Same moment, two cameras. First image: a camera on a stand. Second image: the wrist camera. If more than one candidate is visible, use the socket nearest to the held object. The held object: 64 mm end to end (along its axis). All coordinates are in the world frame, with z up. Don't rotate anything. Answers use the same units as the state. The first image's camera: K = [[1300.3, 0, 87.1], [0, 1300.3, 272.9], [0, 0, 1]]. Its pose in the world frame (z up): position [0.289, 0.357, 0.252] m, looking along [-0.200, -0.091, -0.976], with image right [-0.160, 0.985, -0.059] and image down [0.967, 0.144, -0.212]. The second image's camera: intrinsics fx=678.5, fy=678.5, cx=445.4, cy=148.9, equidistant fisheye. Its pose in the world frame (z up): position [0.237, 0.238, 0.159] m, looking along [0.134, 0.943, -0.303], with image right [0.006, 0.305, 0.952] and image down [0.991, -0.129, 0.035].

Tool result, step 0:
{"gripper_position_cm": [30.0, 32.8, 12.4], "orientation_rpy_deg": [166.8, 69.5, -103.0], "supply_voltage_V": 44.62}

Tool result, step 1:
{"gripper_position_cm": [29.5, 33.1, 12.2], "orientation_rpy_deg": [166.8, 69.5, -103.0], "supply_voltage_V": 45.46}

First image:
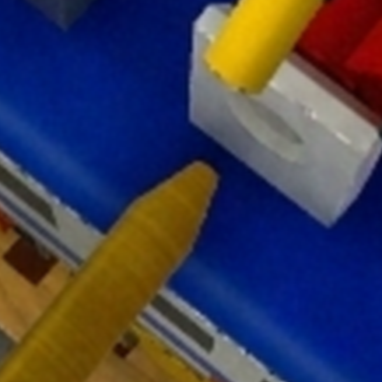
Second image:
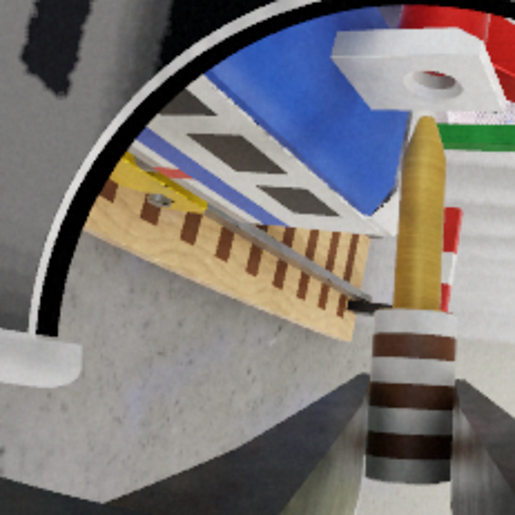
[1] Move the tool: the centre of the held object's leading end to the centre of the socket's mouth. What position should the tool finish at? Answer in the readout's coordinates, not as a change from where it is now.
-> [28.9, 33.7, 12.1]
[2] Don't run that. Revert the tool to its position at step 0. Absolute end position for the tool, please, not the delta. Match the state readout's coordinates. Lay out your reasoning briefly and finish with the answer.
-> Now at [29.5, 33.1, 12.2]
Move by [0.5, -0.3, 0.2]
x: 29.5 + 0.5 = 30.0
y: 33.1 - 0.3 = 32.8
z: 12.2 + 0.2 = 12.4
=> [30.0, 32.8, 12.4]
